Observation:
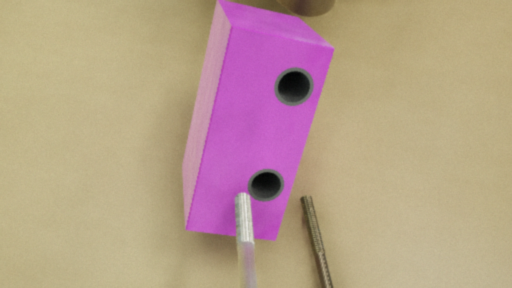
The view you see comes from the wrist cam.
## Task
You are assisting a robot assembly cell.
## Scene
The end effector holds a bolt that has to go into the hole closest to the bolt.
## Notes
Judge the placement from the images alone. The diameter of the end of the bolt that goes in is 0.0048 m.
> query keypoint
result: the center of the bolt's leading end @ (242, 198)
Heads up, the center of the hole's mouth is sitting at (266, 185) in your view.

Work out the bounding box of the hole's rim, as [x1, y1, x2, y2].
[251, 172, 280, 198]
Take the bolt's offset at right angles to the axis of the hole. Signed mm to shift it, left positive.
-8 mm
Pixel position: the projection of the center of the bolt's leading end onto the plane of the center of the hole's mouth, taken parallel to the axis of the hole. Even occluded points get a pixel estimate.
(241, 193)
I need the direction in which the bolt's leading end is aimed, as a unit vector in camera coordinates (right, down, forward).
[-0.06, -0.44, 0.90]
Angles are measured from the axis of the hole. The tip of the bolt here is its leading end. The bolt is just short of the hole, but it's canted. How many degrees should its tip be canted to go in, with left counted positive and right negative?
+6°
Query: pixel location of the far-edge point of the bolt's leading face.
(244, 204)
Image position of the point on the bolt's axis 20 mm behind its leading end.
(245, 238)
